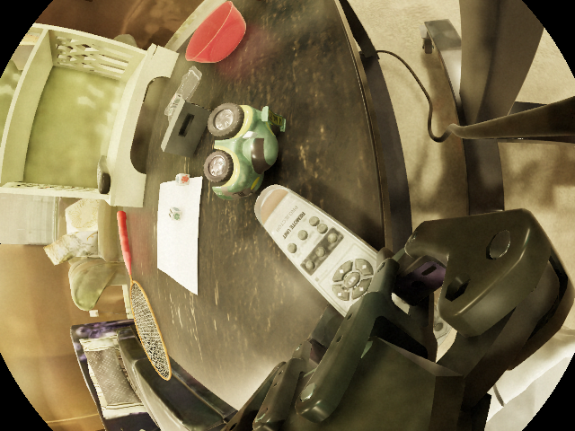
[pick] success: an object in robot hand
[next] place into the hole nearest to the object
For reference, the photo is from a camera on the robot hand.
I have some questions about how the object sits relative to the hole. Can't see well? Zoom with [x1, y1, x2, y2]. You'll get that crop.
[140, 20, 430, 310]
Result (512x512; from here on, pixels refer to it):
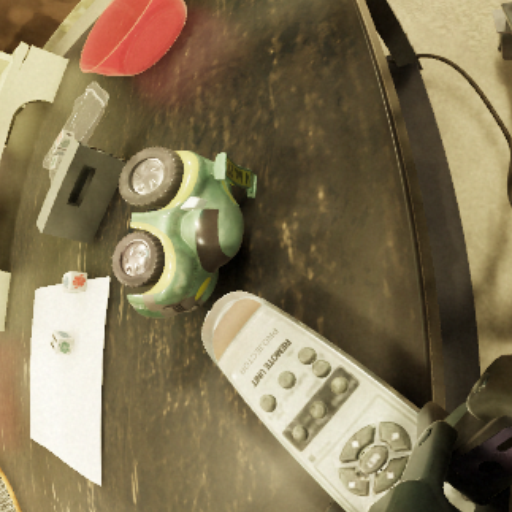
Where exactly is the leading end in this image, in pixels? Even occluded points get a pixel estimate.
[216, 310]
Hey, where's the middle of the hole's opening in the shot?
[81, 186]
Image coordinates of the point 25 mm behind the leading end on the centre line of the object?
[254, 344]
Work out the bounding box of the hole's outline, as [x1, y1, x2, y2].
[66, 164, 97, 207]
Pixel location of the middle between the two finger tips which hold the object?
[396, 473]
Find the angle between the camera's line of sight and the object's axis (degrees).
60
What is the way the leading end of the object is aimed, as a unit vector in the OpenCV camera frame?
[-0.70, -0.61, 0.37]
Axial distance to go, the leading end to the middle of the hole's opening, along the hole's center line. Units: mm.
Unclear at this size: probably 163 to 196 mm. A closer look would settle it.
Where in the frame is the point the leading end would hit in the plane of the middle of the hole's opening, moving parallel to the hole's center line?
[84, 189]
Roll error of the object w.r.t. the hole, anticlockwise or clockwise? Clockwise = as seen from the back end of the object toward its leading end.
clockwise
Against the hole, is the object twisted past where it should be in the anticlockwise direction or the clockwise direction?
clockwise
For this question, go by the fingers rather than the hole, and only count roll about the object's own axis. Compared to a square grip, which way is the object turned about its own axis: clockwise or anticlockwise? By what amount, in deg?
8 degrees clockwise
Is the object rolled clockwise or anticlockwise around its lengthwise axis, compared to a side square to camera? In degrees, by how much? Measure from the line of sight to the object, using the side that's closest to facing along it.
13 degrees anticlockwise
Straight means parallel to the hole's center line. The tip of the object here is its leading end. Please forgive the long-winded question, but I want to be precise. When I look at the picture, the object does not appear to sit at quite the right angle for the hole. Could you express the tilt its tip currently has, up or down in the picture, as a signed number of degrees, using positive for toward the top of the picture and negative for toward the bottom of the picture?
+7°
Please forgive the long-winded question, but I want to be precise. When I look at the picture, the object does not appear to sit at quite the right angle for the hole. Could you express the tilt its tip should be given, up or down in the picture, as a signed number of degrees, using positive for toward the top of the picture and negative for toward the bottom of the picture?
-7°
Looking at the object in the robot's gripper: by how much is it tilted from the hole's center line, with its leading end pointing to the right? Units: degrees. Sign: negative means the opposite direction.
-4
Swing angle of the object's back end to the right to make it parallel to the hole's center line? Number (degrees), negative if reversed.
-4
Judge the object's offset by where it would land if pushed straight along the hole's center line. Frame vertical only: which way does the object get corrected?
Toward the top
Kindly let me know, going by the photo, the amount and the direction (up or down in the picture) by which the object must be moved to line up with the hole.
Up, 3.4 mm
